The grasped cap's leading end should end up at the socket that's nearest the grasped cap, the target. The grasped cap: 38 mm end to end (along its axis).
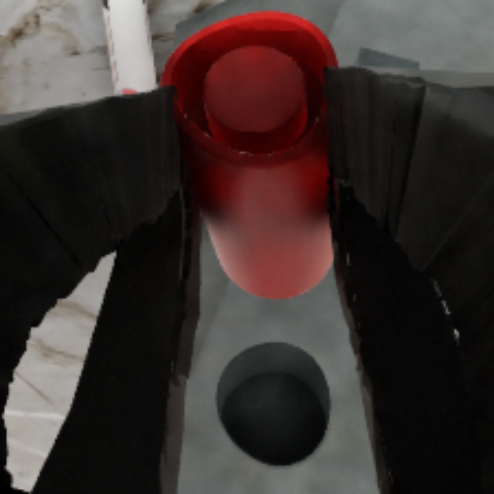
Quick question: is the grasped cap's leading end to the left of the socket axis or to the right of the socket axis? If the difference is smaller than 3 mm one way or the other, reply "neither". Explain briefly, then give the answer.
Leading end at [275, 237], socket at [274, 400]
Gap along the axis ≈ 64.3 mm
Pushed straight in, it lands at [274, 402]
Its miss has a component of 0.9 px to the right
Scale that way ≈ 5.47 px/mm
Offset = 0.9 / 5.47 = 0.2 mm
Final answer: neither
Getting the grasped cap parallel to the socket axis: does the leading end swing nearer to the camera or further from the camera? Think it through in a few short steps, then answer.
If it were straight, the grasped cap would be seen about 27° from end-on
It's seen about 22° from end-on
Its tail end leans 27 - 22 = 5° nearer to the camera, so its leading end points further from the camera
Final answer: nearer
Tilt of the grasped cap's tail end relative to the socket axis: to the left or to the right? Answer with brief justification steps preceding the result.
Leading end at [275, 237]
30 mm back along its center line: [258, 121]
If it were straight, that would be at [275, 99]
The difference has a component of 17.4 px to the left
At about 9.89 px/mm, that's 17.4 / 9.89 = 1.8 mm
Its tail end leans asin(1.8 / 30) = 3° that way, so its leading end points to the right
Final answer: left
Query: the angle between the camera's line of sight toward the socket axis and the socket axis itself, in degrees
17°
